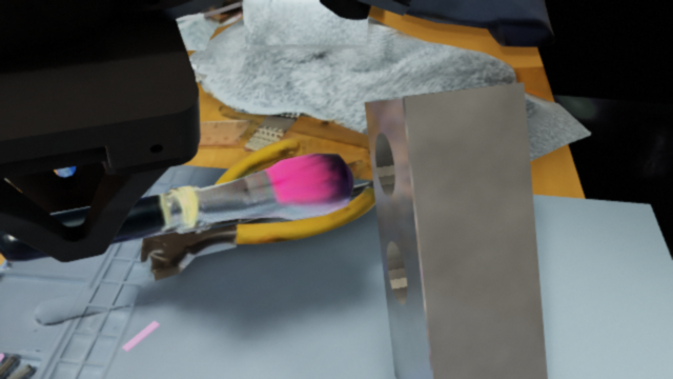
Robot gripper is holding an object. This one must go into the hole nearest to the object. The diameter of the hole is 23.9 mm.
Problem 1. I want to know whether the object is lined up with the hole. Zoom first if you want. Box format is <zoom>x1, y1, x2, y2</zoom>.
<zoom>100, 20, 430, 350</zoom>
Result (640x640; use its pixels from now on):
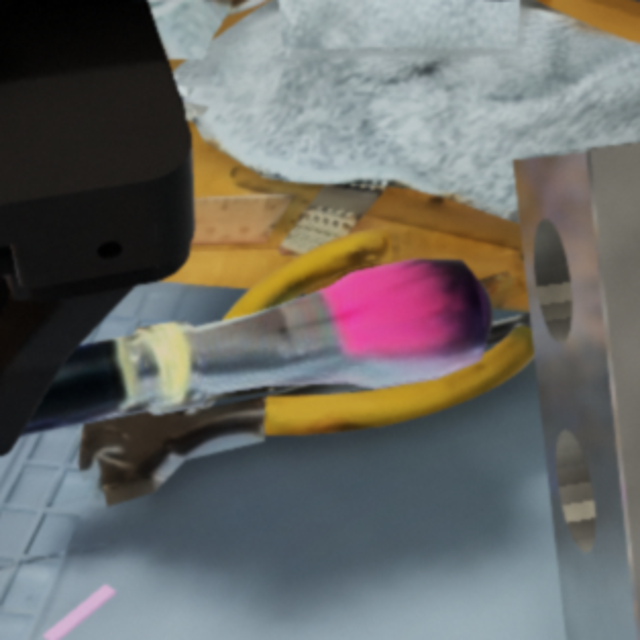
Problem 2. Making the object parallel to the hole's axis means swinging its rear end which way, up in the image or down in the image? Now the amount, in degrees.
Up, 2°
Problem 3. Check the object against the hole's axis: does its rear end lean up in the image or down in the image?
Down
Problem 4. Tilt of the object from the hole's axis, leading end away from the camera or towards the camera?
Away
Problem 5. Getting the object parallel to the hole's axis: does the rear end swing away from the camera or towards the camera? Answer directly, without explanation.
Away
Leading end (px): (486, 307)
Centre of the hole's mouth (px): (552, 281)
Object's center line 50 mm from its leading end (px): (226, 356)
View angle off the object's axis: 74°
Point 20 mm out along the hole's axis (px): (450, 296)
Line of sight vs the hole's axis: 74°
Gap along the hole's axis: 12.7 mm
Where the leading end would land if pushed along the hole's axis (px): (549, 298)
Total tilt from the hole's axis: 4°
